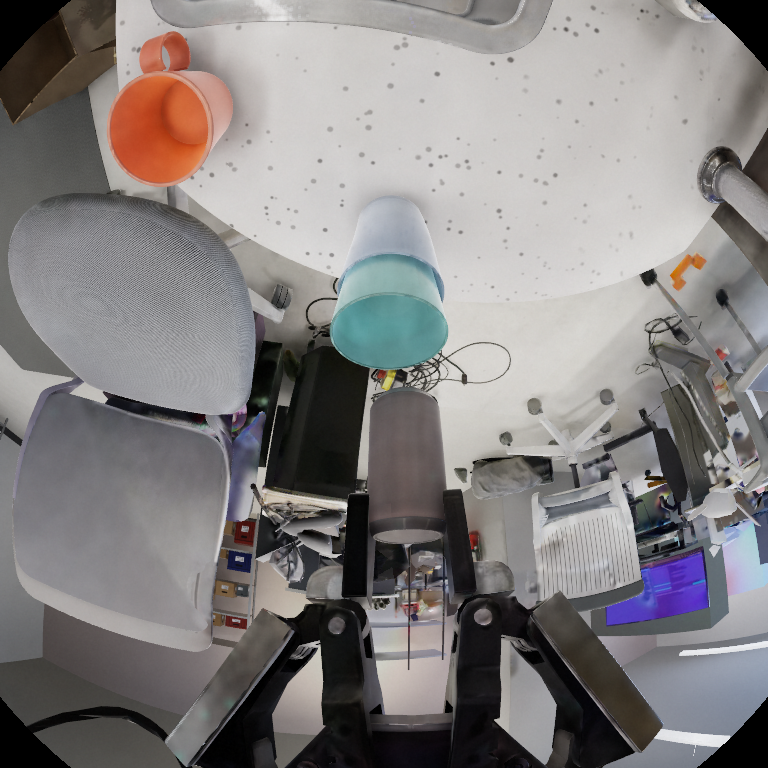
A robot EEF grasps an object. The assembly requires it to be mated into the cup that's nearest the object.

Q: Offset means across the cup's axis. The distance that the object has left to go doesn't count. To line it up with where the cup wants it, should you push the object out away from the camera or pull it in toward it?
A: Pull in
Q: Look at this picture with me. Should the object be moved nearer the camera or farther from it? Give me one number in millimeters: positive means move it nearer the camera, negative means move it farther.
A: +16.5 mm
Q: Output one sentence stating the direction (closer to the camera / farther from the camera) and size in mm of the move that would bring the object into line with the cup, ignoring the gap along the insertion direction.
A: Move it 16.5 mm closer to the camera.
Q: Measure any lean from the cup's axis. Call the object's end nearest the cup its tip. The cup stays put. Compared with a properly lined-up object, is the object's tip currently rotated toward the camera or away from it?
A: The tip is rotated 5° away from the camera.
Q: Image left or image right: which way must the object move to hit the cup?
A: Image left
